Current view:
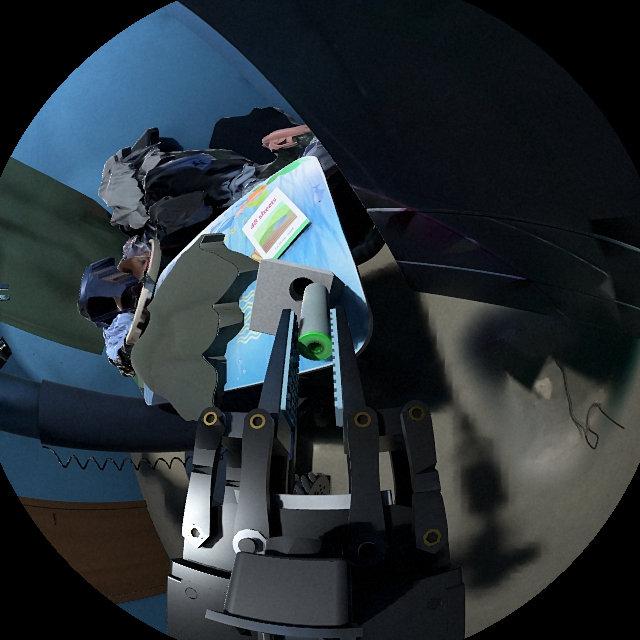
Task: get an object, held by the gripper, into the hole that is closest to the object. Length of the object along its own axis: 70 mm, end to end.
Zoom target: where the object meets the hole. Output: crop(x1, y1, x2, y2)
crop(270, 270, 370, 370)
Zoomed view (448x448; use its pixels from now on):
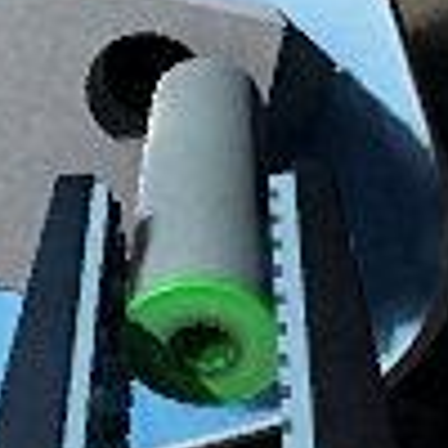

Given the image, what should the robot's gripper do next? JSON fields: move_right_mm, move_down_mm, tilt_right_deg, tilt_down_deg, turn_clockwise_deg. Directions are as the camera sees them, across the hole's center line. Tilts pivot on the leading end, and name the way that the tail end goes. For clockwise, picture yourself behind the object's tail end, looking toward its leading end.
{"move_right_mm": -10.9, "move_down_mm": -0.8, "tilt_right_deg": 1, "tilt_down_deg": -16, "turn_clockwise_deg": 0}
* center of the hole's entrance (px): [148, 91]
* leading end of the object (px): [208, 101]
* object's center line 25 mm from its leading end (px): [205, 171]
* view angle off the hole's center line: 9°
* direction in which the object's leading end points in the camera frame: [0.01, -0.53, 0.85]
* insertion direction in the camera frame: [-0.01, -0.27, 0.96]
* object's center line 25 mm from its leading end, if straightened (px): [208, 128]
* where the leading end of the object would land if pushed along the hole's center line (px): [208, 95]
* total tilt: 16°
